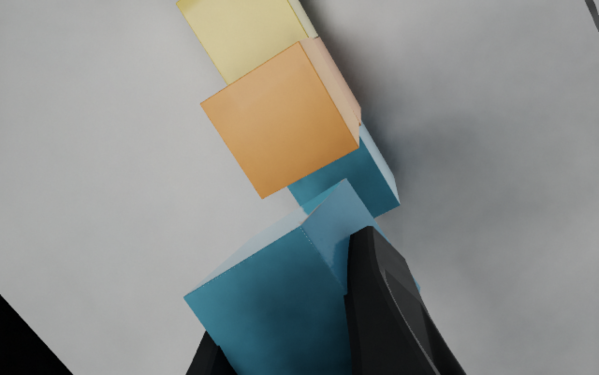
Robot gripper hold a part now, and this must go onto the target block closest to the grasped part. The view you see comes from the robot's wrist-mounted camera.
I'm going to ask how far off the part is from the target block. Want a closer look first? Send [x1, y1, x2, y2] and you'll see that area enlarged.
[140, 5, 510, 375]
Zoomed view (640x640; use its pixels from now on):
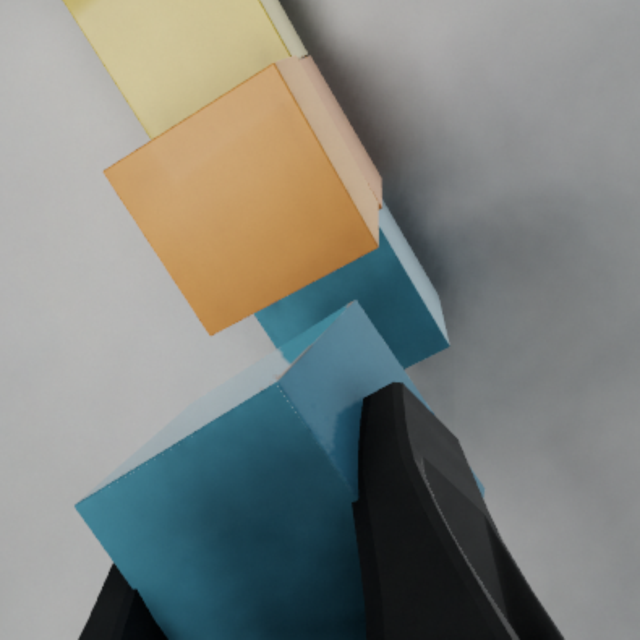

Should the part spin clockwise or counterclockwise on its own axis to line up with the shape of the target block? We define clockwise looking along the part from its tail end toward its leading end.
clockwise

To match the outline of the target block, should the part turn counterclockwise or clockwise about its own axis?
clockwise
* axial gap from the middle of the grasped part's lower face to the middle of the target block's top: 62.3 mm
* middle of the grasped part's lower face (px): [330, 443]
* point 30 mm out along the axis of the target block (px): [338, 367]
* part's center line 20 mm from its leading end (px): [295, 497]
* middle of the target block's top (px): [344, 319]
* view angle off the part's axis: 31°
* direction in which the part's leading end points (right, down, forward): [0.34, -0.28, 0.90]

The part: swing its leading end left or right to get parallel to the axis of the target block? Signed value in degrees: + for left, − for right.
13

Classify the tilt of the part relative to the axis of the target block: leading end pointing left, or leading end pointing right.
right

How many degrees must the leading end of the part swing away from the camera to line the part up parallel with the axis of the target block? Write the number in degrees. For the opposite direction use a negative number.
-3

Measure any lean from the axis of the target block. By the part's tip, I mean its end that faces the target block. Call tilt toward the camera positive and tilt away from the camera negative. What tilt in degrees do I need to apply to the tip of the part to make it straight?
+3°

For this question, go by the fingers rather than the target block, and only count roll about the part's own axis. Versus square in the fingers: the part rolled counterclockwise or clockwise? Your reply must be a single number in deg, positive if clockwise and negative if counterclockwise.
-6
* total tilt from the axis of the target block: 13°
